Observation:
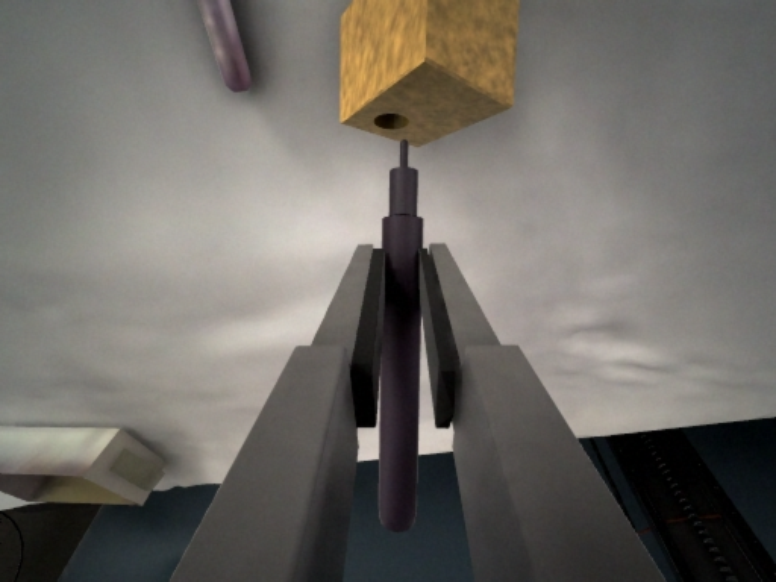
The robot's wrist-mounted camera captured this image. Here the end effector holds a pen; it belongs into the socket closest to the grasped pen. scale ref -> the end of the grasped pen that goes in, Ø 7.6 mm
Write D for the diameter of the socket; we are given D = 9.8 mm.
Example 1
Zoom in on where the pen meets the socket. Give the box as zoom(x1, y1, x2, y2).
zoom(280, 20, 510, 250)
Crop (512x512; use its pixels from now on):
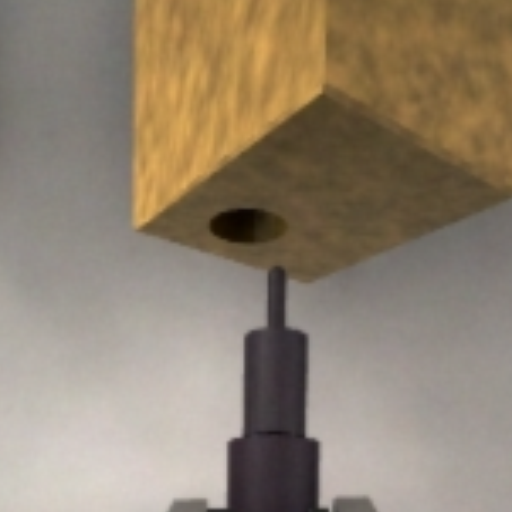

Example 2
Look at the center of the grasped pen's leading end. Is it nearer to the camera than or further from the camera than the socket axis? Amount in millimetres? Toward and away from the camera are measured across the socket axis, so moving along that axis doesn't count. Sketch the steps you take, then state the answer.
Leading end at (277, 266), socket at (247, 227)
Gap along the axis ≈ 6.6 mm
Pushed straight in, it lands at (278, 207)
Its miss has a component of 20.3 px nearer to the camera
Scale that way ≈ 3.82 px/mm
Offset = 20.3 / 3.82 = 5.3 mm
So: Nearer, 5.3 mm

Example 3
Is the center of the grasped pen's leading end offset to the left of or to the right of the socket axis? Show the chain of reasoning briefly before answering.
Leading end at (277, 266), socket at (247, 227)
Gap along the axis ≈ 6.6 mm
Pushed straight in, it lands at (278, 207)
Its miss has a component of 30.5 px to the right
Scale that way ≈ 8.26 px/mm
Offset = 30.5 / 8.26 = 3.7 mm
So: Right

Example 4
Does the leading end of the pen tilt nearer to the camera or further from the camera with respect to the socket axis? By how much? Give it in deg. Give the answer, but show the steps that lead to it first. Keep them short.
If it were straight, the pen would be seen about 69° from end-on
It's seen about 68° from end-on
Its tail end leans 69 - 68 = 1° nearer to the camera, so its leading end points further from the camera
So: Further, 1°
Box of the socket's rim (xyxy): [208, 208, 287, 243]
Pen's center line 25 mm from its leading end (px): (273, 479)
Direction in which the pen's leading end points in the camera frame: [0.02, -1.00, -0.08]
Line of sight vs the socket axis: 67°
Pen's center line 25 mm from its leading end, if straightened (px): (271, 479)
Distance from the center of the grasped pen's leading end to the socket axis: 6.5 mm
